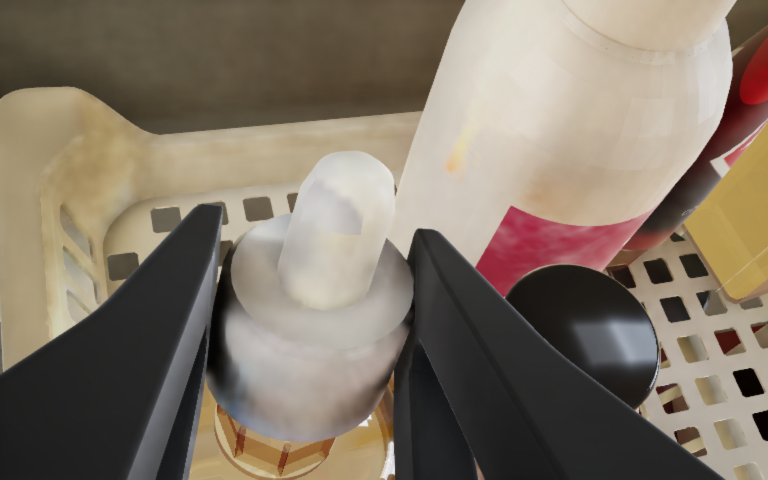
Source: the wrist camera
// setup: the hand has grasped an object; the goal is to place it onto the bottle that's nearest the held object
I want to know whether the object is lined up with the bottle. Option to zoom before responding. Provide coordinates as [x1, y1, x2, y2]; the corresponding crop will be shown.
[110, 30, 560, 480]
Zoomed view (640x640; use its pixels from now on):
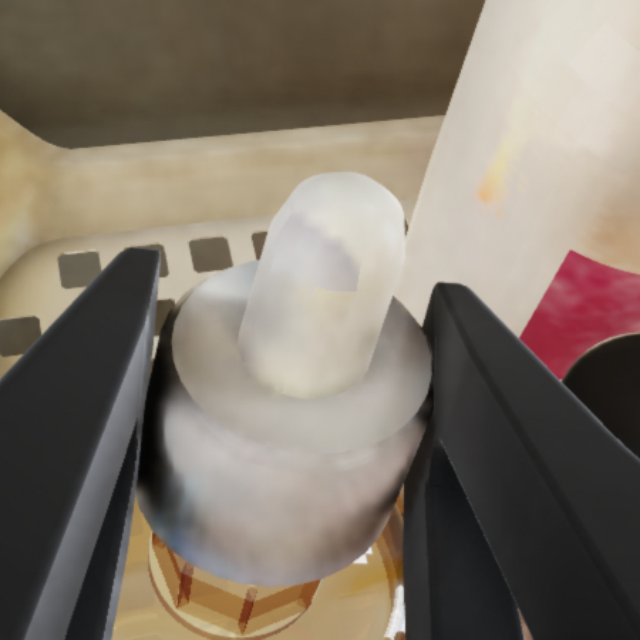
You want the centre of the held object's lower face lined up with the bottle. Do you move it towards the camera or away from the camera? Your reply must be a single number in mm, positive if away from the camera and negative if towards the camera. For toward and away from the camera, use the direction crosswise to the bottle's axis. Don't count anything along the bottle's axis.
1.5
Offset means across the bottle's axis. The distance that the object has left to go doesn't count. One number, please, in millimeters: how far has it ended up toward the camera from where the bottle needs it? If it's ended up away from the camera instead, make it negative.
+1.5 mm
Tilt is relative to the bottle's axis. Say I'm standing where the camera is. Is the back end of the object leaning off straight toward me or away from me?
Away
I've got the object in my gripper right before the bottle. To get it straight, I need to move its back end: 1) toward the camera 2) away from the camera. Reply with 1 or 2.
1
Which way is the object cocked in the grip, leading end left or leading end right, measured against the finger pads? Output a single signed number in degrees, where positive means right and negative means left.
-1
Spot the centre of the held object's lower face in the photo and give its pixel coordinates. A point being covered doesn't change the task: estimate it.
(266, 470)
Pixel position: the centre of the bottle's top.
(252, 505)
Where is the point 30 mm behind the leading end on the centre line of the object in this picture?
(316, 233)
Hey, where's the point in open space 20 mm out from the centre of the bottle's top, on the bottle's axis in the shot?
(271, 426)
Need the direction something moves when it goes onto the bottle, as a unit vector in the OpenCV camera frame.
[-0.18, 0.49, 0.85]
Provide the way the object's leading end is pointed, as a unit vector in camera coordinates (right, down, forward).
[-0.20, 0.70, 0.69]
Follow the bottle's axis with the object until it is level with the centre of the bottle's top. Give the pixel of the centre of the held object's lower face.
(253, 520)
